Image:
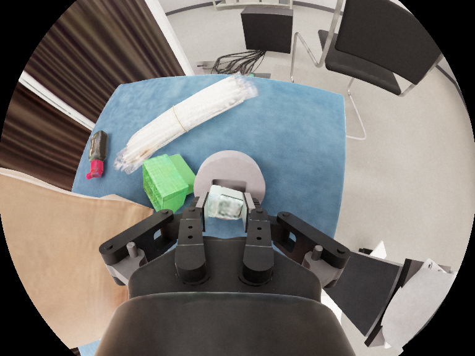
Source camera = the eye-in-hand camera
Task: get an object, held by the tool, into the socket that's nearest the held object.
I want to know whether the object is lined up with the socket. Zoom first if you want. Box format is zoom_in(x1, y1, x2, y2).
zoom_in(170, 160, 270, 260)
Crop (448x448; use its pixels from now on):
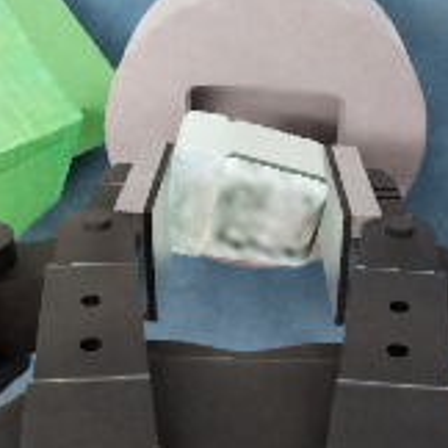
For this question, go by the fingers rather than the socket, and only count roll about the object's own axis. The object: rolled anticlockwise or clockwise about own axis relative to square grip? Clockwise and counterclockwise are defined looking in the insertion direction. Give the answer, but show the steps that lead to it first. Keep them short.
Across its leading end, its midline runs from (176, 155) to (315, 183)
Square in the fingers, that would run from (175, 168) to (317, 171)
So it's rolled about 11° clockwise
Answer: clockwise
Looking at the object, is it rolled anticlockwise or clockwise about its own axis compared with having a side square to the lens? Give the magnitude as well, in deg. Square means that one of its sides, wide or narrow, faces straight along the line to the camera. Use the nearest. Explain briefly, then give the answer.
Across its leading end, its midline runs from (176, 155) to (315, 183)
Square to the camera, that would run from (175, 167) to (317, 171)
So it's rolled about 11° clockwise
Answer: 11° clockwise
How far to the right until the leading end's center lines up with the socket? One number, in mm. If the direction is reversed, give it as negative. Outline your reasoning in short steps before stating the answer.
Leading end at (246, 169), socket at (265, 142)
Gap along the axis ≈ 12.5 mm
Pushed straight in, it lands at (247, 142)
Its miss has a component of 18.2 px to the left
Scale that way ≈ 4.16 px/mm
Offset = 18.2 / 4.16 = 4.4 mm
Answer: 4.4
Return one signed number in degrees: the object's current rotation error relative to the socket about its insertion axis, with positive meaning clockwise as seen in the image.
12
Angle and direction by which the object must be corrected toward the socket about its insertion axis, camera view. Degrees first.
12° counterclockwise
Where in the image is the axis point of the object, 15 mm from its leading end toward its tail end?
(245, 203)
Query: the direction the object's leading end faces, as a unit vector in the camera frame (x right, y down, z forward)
[-0.05, -0.36, 0.93]
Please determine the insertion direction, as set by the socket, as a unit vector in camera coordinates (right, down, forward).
[-0.04, -0.42, 0.91]
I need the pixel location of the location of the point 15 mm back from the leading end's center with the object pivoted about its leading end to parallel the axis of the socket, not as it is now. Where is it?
(244, 207)
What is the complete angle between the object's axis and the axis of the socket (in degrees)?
4
